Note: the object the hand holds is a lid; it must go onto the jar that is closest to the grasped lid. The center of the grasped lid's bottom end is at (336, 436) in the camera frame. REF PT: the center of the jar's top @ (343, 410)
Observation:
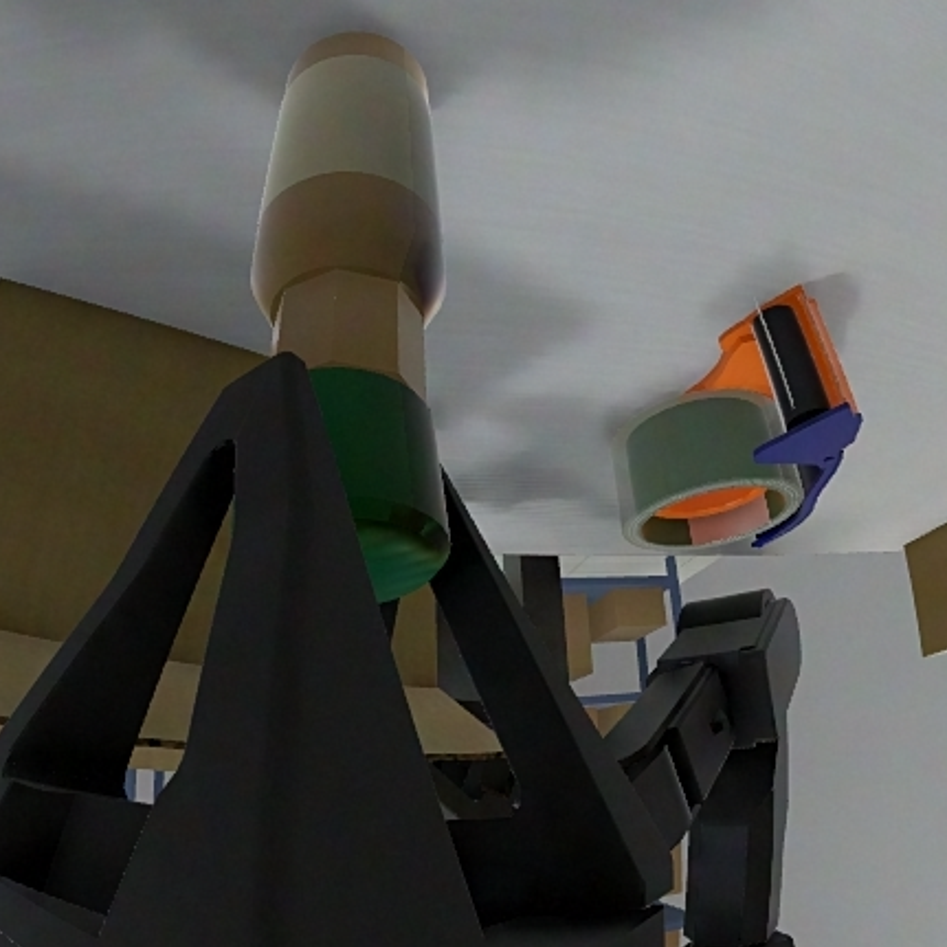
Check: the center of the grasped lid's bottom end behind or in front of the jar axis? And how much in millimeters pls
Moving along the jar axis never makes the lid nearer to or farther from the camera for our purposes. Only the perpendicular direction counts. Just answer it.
In front, 0.3 mm
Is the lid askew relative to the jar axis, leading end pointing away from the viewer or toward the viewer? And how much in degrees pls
Away, 8 degrees
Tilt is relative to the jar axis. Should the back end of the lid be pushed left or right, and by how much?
Left, 3°
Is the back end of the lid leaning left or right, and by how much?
Right, 3°
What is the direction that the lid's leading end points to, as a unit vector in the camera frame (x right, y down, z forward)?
[-0.07, -0.82, 0.56]
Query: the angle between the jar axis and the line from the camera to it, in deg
58 degrees
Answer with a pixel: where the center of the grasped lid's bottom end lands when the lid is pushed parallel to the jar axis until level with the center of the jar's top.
(338, 409)
